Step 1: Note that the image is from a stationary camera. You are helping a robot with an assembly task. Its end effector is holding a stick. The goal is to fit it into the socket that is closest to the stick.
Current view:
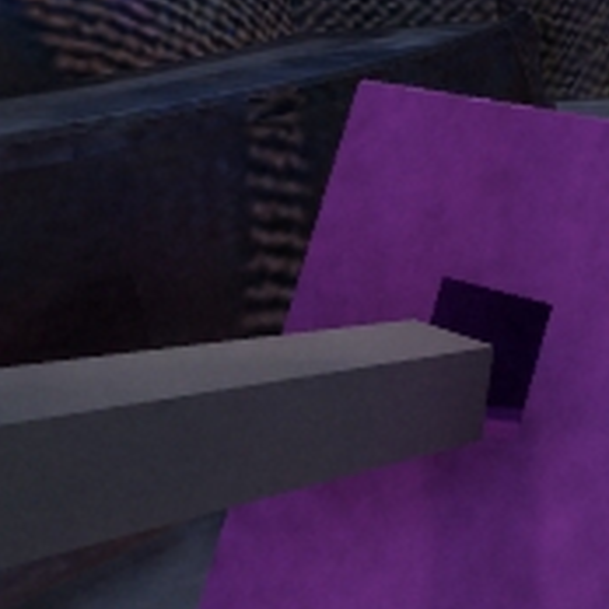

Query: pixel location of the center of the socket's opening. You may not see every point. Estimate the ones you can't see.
(477, 355)
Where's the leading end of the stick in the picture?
(447, 379)
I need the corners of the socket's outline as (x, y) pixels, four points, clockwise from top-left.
(443, 276), (552, 304), (514, 441), (405, 404)
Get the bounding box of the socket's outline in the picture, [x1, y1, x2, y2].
[405, 276, 552, 441]
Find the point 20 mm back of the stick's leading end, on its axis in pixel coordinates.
(132, 438)
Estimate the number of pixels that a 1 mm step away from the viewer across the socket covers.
10.2
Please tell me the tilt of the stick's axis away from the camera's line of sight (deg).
50°
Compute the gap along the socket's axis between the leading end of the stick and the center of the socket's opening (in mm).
2.4 mm
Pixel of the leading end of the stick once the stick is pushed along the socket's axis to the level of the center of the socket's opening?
(473, 380)
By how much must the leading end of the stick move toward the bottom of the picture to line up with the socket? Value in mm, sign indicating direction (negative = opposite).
-1.9
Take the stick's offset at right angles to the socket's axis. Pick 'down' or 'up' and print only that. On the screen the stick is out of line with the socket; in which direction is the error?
down
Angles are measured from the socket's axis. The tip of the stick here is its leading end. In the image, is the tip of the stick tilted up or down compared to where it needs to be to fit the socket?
up
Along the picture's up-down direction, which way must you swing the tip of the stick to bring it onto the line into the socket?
Downward
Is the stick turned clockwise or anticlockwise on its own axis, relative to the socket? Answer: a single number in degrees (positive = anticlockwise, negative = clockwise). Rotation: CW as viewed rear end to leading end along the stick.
-2
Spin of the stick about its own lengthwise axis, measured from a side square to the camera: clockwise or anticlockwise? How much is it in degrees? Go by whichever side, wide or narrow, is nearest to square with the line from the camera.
clockwise, 23°
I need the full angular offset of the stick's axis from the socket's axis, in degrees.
12°
